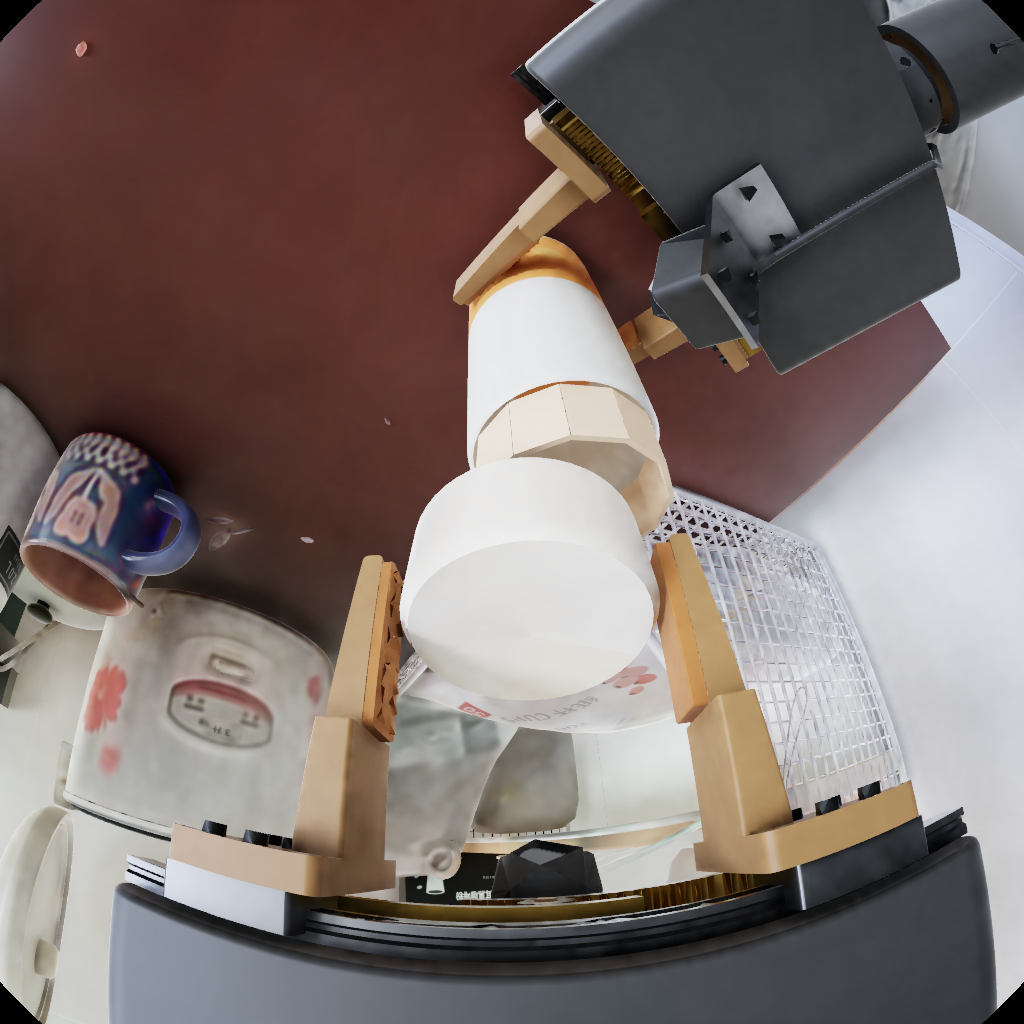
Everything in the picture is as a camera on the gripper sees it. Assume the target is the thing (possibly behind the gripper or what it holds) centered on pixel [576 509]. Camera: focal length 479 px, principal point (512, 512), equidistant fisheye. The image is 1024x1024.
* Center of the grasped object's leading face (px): (526, 556)
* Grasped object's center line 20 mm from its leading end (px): (530, 623)
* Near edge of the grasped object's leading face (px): (508, 458)
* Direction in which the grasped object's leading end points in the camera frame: [-0.01, -0.59, 0.81]
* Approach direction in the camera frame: [-0.06, -0.77, 0.63]
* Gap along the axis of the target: 10 mm
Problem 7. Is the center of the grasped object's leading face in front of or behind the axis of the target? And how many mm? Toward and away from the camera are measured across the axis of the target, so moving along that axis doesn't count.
Behind, 2 mm
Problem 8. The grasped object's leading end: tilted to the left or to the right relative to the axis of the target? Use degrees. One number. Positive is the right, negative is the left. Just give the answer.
0.3
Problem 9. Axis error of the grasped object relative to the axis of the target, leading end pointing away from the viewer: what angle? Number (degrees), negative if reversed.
15.0
